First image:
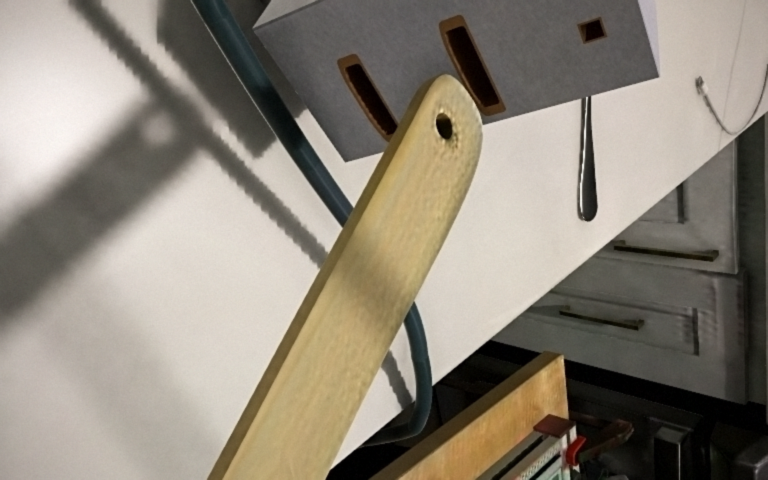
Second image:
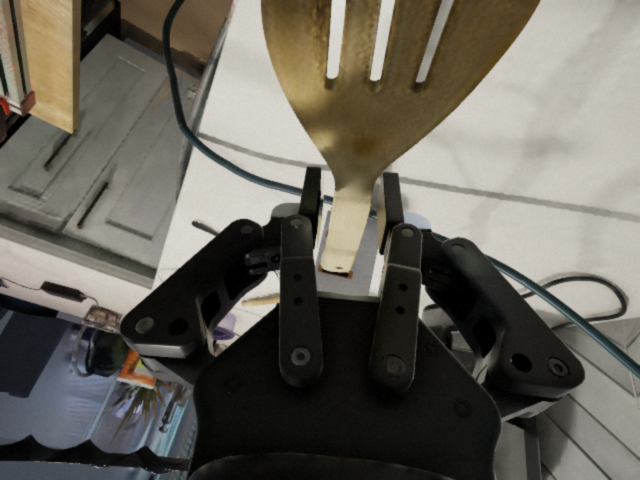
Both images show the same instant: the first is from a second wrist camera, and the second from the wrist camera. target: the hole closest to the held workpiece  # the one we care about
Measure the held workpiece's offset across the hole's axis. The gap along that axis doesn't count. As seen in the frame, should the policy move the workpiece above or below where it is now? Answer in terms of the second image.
Below
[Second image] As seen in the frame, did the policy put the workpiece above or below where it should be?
Above
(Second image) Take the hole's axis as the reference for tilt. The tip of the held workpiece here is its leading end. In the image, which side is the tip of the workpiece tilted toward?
Left
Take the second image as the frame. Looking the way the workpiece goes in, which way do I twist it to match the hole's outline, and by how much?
Clockwise, 7°
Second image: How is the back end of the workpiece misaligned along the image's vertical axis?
Tilted up
